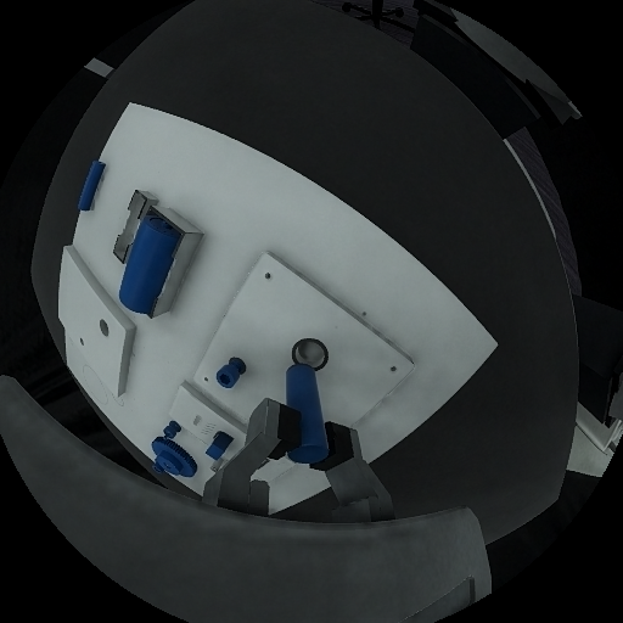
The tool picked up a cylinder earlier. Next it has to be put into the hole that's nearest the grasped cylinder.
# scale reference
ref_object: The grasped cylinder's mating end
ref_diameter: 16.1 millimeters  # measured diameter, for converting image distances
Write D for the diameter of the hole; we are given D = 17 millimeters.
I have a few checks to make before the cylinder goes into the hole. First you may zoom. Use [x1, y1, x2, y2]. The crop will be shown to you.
[210, 280, 400, 470]
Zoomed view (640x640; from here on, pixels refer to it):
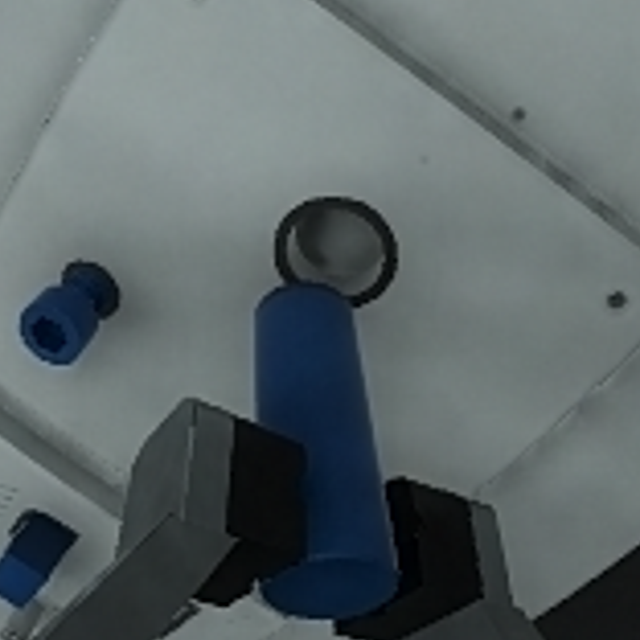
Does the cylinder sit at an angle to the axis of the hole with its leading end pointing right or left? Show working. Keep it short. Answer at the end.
Leading end at (304, 317)
30 mm back along its center line: (315, 463)
If it were straight, that would be at (261, 434)
The difference has a component of 61.2 px right
At about 7.77 px/mm, that's 61.2 / 7.77 = 7.9 mm
Its rear end leans asin(7.9 / 30) = 15° that way, so its leading end points left
Answer: Left
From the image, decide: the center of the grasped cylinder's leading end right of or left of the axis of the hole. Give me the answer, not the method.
Left
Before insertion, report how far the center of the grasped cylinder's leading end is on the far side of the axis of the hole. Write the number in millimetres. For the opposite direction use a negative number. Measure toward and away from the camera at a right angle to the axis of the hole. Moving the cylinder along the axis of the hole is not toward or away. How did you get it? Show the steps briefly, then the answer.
Leading end at (304, 317), hole at (334, 254)
Gap along the axis ≈ 14.1 mm
Pushed straight in, it lands at (318, 277)
Its miss has a component of 27.3 px farther from the camera
Scale that way ≈ 5.01 px/mm
Offset = 27.3 / 5.01 = 5.4 mm
Answer: 5.4
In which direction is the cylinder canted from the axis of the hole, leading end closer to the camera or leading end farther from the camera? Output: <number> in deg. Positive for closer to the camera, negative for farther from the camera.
6
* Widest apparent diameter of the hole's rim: 99 px
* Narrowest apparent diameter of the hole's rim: 86 px
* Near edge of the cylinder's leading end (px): (318, 279)
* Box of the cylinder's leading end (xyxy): [253, 278, 353, 353]
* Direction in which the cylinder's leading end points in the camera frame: [-0.09, -0.43, 0.90]
